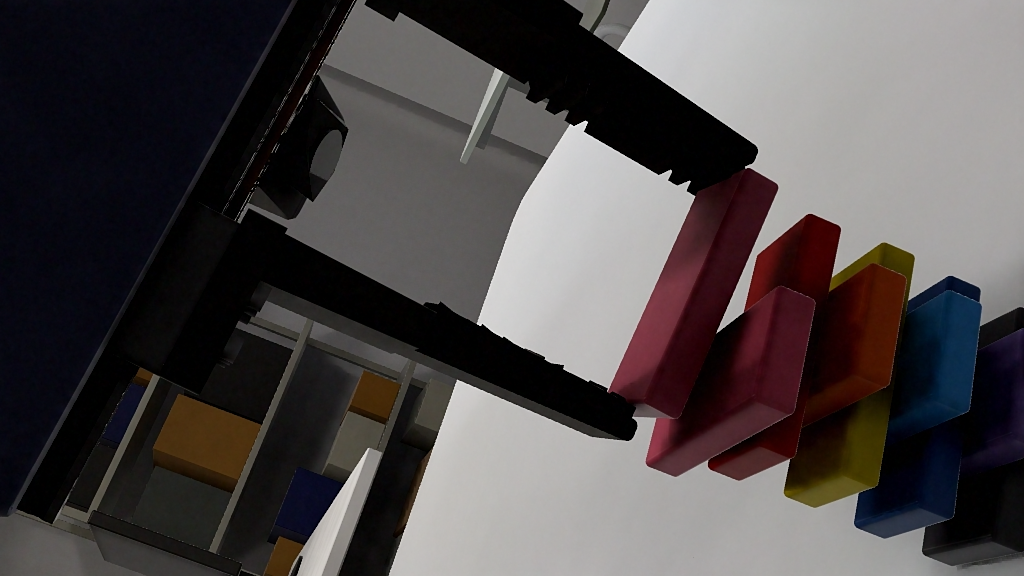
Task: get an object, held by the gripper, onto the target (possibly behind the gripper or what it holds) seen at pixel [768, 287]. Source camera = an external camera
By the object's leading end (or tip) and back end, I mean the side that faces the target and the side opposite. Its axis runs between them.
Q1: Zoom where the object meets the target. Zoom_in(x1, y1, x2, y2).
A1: zoom_in(510, 80, 880, 450)
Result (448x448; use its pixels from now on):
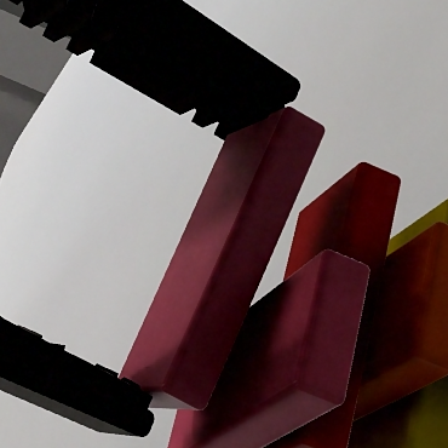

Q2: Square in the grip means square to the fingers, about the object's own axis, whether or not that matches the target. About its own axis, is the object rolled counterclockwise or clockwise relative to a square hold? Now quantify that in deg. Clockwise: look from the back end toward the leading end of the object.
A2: Clockwise, 0.1°

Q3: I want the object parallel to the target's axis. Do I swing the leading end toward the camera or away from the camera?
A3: Toward

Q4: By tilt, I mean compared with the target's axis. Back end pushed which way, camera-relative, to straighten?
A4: Away from the camera.

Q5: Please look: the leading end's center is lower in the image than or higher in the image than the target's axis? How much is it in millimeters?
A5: Lower, 6.7 mm

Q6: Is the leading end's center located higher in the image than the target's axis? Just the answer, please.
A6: No

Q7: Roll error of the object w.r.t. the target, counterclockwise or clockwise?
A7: Clockwise

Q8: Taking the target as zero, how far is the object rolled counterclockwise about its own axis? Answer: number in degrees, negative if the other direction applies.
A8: -13.8

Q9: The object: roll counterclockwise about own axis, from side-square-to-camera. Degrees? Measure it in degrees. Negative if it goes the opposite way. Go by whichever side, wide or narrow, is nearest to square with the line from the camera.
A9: 16.0

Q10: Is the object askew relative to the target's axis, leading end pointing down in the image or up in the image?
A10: Down

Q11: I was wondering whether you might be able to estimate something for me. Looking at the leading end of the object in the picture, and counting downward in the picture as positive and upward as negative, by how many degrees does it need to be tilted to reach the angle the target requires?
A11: -5.9°

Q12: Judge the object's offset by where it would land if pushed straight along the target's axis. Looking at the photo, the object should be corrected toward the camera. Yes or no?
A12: No

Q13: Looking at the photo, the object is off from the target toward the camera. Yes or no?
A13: Yes
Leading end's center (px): (238,272)
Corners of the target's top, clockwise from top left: (297,209), (362,155), (331,300), (265,343)
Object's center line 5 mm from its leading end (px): (208,255)
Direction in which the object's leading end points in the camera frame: [0.87, 0.46, 0.19]
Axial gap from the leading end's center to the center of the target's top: 9.7 mm
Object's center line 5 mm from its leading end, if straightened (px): (206,258)
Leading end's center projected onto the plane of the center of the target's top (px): (300,297)
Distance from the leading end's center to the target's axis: 7.3 mm
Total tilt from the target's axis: 6.9°
